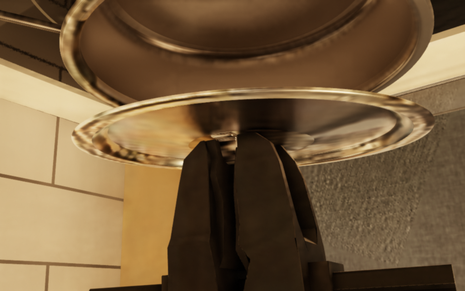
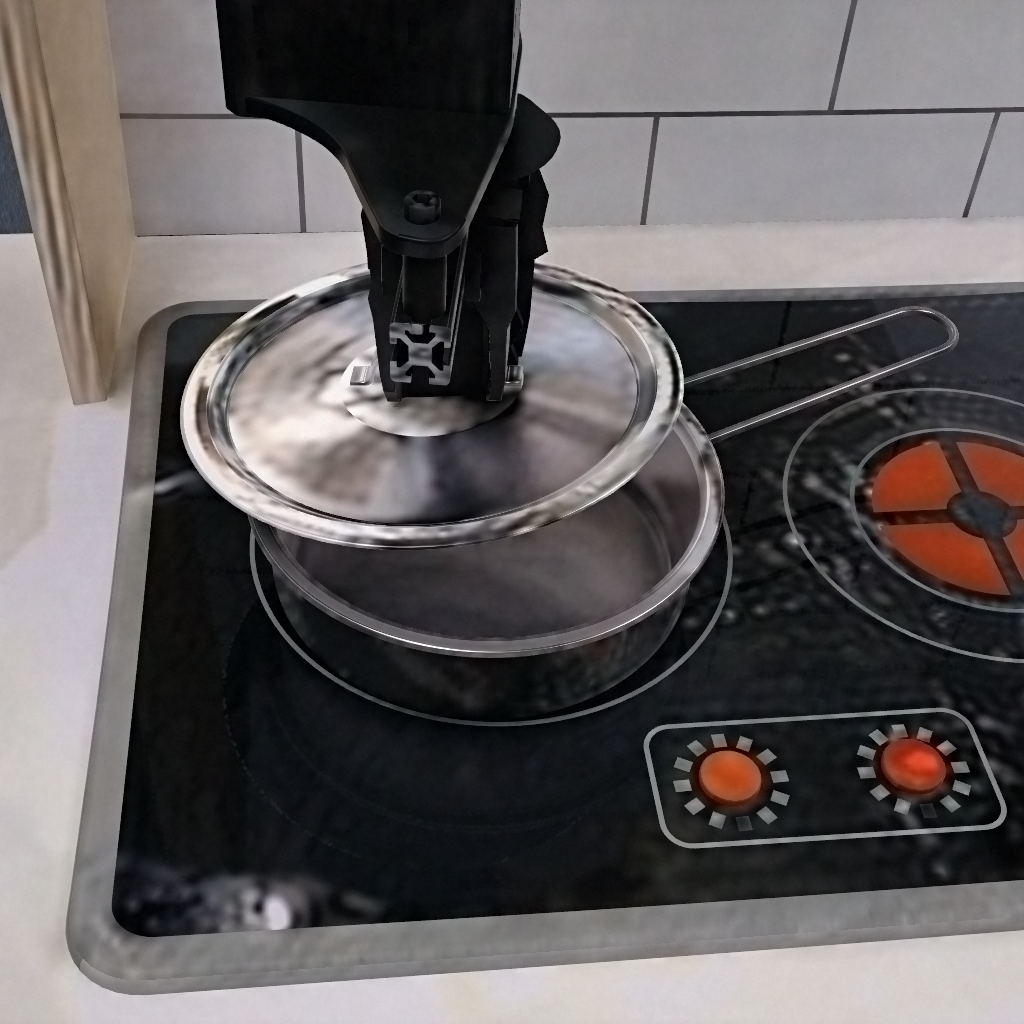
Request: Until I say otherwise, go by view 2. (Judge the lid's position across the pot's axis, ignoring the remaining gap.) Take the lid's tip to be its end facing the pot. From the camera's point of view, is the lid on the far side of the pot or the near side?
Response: The far side

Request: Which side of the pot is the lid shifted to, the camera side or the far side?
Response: The far side, 5.3 mm.

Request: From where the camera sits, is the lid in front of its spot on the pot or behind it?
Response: behind

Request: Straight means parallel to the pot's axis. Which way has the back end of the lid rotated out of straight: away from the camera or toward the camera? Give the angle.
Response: Away from the camera, 4°

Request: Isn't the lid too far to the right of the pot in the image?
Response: No

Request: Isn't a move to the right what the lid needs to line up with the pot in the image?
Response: Yes

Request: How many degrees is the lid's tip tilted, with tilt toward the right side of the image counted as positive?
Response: 5°

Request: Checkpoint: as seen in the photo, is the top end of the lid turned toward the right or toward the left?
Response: left

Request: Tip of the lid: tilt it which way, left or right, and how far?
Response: 5° to the left
